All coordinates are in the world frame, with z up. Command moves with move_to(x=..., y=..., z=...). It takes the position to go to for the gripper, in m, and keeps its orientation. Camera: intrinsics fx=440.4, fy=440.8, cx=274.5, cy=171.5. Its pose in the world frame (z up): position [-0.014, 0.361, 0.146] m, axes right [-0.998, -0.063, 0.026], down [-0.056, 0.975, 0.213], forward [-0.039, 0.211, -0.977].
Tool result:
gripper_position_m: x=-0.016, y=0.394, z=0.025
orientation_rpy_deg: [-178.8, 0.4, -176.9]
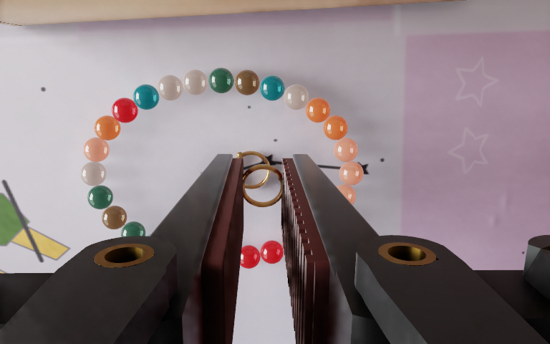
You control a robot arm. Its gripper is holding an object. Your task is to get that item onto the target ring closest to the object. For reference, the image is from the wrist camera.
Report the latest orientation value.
[-178.8, 0.4, -176.9]
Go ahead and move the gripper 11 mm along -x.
move_to(x=-0.027, y=0.394, z=0.025)
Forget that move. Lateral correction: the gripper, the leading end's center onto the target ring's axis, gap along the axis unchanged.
move_to(x=-0.012, y=0.394, z=0.025)
